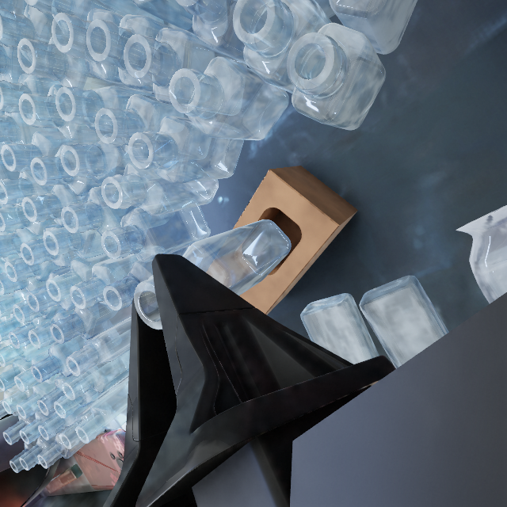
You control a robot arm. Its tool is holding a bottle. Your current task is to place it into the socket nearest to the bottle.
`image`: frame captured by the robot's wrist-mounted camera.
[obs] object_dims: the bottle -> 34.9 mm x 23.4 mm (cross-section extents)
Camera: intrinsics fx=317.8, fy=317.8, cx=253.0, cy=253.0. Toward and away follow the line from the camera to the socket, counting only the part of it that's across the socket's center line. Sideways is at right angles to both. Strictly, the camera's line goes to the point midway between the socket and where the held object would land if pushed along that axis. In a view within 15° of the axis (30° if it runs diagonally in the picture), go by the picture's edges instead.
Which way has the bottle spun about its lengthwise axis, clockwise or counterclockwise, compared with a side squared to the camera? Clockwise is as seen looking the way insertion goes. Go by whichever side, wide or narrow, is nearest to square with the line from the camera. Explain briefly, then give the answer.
Across its leading end, its midline runs from (250, 235) to (277, 264)
Square to the camera, that would run from (254, 232) to (272, 268)
So it's rolled about 19° counterclockwise
Answer: counterclockwise
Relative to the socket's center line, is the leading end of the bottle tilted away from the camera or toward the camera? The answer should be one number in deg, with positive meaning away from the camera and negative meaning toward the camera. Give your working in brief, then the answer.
Leading end at (263, 250)
50 mm back along its center line: (207, 278)
If it were straight, that would be at (211, 281)
The difference has a component of 2.3 px away from the camera
At about 1.78 px/mm, that's 2.3 / 1.78 = 1.3 mm
Its tail end leans asin(1.3 / 50) = 1° that way, so its leading end points toward the camera
Answer: -1
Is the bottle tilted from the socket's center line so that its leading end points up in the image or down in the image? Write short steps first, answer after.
Leading end at (263, 250)
50 mm back along its center line: (207, 278)
If it were straight, that would be at (211, 281)
The difference has a component of 5.0 px up in the image
At about 2.36 px/mm, that's 5.0 / 2.36 = 2.1 mm
Its tail end leans asin(2.1 / 50) = 2° that way, so its leading end points down in the image
Answer: down
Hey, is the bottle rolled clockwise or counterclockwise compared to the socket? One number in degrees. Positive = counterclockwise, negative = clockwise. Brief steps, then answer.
Across its leading end, its midline runs from (250, 235) to (277, 264)
Matched to the socket, that would run from (249, 237) to (278, 263)
So it's rolled about 6° clockwise
Answer: -6
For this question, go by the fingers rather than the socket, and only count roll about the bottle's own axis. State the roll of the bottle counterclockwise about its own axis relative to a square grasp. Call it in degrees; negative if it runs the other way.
-4
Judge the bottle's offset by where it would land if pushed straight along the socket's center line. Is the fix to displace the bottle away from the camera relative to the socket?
No
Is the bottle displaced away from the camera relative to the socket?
Yes
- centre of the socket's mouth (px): (270, 242)
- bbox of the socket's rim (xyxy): [242, 207, 301, 274]
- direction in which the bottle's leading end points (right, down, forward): [0.51, -0.25, 0.83]
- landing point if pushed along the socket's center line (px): (265, 248)
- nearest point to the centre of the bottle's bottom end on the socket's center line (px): (268, 243)
